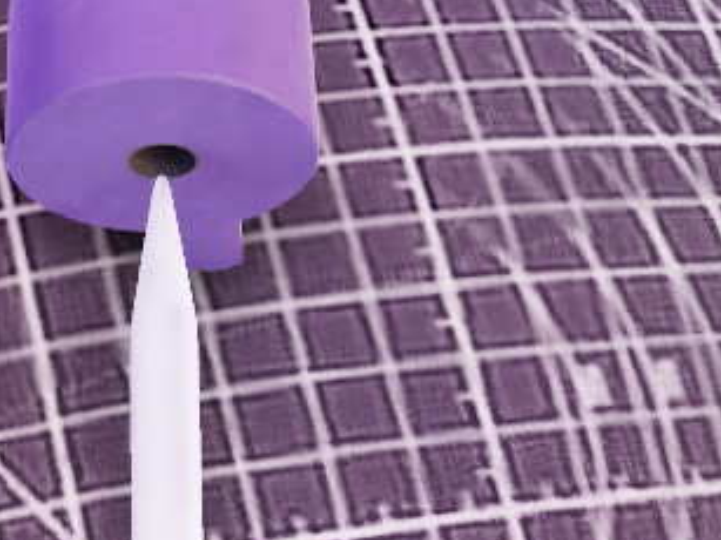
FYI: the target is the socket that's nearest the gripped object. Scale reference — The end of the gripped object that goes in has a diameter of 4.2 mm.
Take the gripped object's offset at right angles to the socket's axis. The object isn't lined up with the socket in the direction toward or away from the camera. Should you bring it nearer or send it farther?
Farther

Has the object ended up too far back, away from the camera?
No

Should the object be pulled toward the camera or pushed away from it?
pushed

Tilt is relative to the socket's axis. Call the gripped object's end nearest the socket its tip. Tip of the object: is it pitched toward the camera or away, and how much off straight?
Away, 7°

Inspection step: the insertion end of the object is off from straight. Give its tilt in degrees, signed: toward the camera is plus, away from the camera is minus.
-7°
